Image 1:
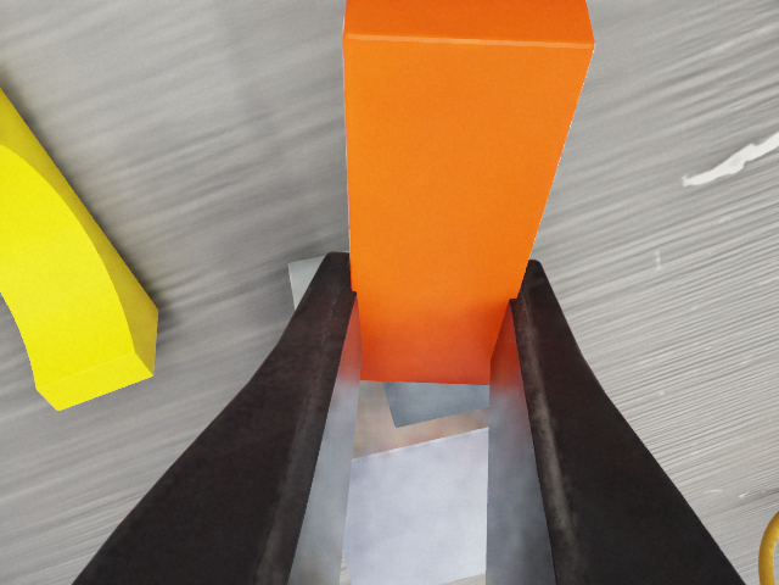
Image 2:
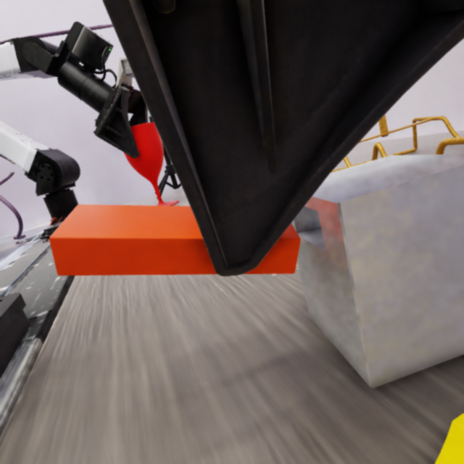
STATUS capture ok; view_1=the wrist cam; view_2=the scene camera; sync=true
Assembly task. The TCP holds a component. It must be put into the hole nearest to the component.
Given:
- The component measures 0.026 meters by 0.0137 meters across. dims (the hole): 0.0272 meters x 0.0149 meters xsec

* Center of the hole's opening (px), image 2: (306, 224)
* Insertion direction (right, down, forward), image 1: [0.10, 0.76, 0.64]
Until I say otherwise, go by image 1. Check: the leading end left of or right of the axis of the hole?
Left
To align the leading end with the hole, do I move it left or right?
Right
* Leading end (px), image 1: (422, 352)
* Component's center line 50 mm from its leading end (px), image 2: (147, 237)
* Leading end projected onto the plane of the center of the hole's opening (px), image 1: (425, 385)
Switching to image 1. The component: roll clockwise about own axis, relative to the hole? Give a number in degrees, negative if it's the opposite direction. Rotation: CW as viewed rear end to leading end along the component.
14
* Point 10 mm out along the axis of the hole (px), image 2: (281, 231)
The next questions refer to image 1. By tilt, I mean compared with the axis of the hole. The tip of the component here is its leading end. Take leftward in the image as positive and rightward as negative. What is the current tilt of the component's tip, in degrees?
7°
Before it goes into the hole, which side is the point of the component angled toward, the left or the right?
It's angled toward the left.
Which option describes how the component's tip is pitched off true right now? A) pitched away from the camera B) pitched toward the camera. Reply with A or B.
A
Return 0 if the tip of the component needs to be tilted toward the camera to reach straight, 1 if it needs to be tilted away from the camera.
0
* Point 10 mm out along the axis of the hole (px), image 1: (450, 350)
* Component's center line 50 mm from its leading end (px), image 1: (445, 173)
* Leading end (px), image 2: (288, 238)
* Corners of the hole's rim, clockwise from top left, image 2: (289, 200), (317, 211), (325, 251), (297, 234)
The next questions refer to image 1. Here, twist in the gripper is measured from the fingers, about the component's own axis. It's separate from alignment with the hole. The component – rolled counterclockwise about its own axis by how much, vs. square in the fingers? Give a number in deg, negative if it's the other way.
3
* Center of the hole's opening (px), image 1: (452, 385)
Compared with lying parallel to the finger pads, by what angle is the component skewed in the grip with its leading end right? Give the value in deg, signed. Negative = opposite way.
-1
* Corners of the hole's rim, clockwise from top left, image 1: (380, 374), (504, 346), (529, 397), (395, 428)
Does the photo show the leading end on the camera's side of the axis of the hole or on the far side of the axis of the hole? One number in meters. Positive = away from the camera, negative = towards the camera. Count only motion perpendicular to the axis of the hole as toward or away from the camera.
0.0004
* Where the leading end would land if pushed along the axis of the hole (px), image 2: (312, 230)
